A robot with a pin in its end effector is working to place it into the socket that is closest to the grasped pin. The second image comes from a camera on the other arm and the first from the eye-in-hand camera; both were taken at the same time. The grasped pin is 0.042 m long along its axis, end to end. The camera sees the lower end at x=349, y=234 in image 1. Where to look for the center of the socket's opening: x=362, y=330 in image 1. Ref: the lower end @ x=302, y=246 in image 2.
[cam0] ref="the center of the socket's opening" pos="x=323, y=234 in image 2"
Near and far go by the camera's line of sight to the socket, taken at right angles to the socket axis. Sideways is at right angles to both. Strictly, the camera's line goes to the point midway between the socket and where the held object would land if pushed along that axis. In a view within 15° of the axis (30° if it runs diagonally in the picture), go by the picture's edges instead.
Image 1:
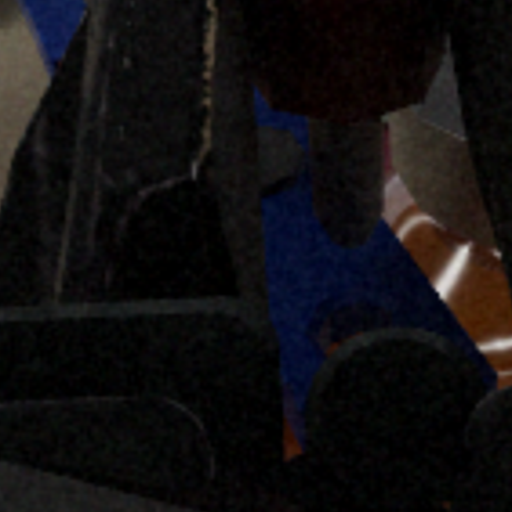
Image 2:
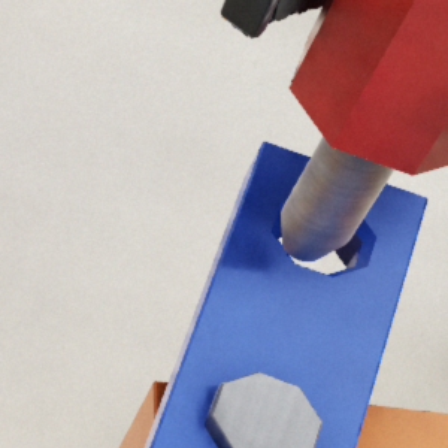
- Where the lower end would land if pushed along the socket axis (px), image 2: x=284, y=276
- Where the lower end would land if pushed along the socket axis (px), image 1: x=351, y=271
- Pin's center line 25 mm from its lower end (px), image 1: x=341, y=31

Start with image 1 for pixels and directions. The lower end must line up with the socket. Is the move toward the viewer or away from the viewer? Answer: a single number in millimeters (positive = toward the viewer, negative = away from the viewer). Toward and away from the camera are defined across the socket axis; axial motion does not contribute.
+7.5
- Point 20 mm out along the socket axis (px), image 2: x=403, y=103

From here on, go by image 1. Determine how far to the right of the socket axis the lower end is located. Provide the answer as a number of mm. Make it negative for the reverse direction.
-0.9

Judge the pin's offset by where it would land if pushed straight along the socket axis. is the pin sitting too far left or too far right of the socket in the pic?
too far left
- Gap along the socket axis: 5.1 mm
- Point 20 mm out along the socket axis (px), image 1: x=356, y=173
